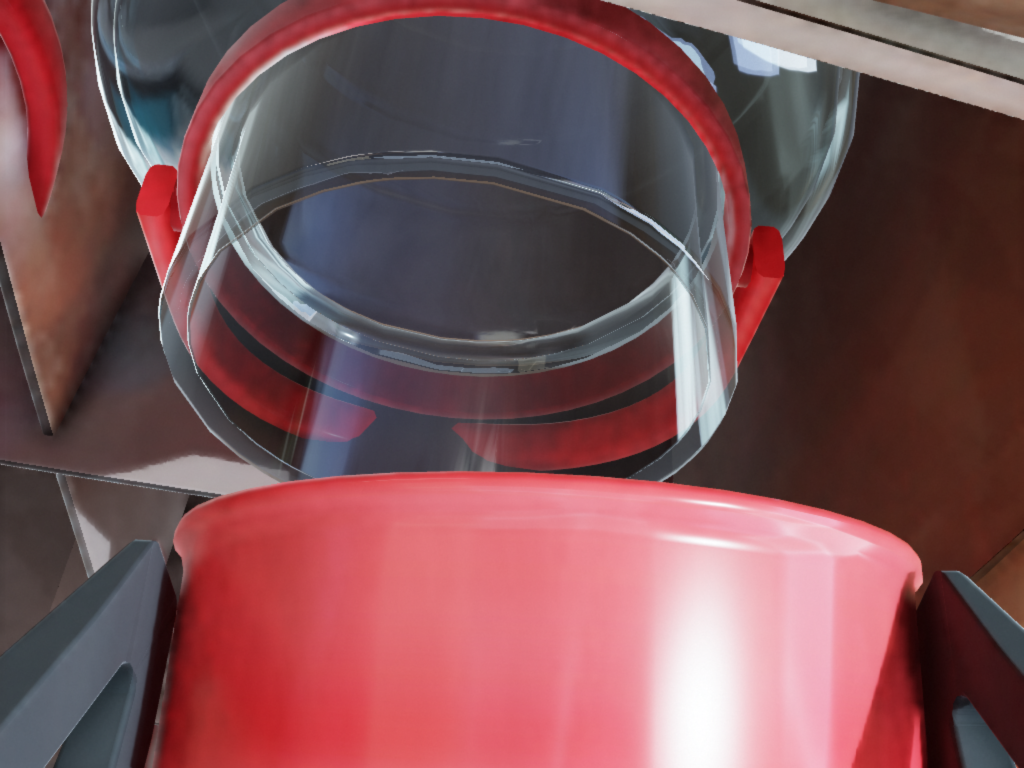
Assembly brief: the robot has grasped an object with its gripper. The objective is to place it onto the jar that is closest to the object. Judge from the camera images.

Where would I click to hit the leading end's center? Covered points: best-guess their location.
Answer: [542, 566]
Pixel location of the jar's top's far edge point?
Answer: [448, 529]
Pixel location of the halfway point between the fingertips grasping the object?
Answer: [542, 585]
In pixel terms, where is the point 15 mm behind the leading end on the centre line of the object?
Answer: [538, 665]
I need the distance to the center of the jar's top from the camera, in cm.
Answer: 17.2 cm
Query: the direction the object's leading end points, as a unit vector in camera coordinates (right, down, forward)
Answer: [0.05, -0.94, 0.35]
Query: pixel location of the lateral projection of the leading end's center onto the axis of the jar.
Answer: [431, 548]
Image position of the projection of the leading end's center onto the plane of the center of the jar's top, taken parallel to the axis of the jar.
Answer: [547, 404]
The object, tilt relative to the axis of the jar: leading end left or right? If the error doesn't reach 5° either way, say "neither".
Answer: neither
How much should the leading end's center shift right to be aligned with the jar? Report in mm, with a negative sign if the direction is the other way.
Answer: -17.3
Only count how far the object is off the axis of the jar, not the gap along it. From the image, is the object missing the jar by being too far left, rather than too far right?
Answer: No
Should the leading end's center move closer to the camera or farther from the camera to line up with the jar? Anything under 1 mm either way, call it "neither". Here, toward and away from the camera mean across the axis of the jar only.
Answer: Closer
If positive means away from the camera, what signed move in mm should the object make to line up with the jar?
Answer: -3.3 mm
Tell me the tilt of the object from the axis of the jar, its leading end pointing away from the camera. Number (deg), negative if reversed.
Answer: -18
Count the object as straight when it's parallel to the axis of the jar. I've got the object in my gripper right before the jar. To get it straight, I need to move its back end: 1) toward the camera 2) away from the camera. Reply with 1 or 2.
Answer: 1
